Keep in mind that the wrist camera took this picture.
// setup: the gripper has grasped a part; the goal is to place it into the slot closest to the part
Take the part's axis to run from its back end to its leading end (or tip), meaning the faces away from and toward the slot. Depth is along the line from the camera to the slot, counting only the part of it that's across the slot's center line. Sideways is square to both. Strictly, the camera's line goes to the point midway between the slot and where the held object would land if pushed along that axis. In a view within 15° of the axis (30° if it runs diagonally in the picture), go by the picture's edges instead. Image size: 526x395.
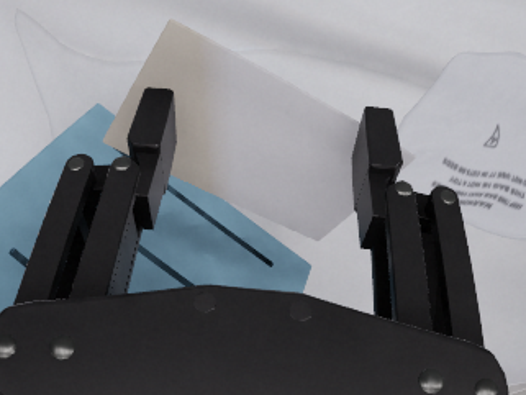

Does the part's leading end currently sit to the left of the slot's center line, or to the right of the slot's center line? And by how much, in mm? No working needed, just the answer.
Right, 0.4 mm
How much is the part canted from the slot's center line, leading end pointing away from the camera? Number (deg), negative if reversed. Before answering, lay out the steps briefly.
If it were straight, the part would be seen about 47° from end-on
It's seen about 47° from end-on
Its back end leans 47 - 47 = 0°
=> 0
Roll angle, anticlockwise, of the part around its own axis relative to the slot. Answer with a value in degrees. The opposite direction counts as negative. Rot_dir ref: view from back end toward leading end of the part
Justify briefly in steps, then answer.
Across its leading end, its midline runs from (103, 142) to (317, 240)
Matched to the slot, that would run from (118, 120) to (313, 266)
So it's rolled about 17° anticlockwise
=> +17
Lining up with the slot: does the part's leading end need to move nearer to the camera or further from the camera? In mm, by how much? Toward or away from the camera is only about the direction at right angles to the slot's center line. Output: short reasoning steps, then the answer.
Leading end at (217, 195), slot at (156, 261)
Gap along the axis ≈ 34.4 mm
Pushed straight in, it lands at (168, 250)
Its miss has a component of 15.6 px further from the camera
Scale that way ≈ 2.32 px/mm
Offset = 15.6 / 2.32 = 6.7 mm
=> Nearer, 6.7 mm
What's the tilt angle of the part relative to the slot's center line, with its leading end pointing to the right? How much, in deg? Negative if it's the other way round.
0
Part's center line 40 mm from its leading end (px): (294, 105)
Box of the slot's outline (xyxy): [67, 191, 246, 326]
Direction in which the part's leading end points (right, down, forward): [-0.50, 0.61, 0.61]
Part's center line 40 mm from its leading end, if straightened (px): (296, 106)
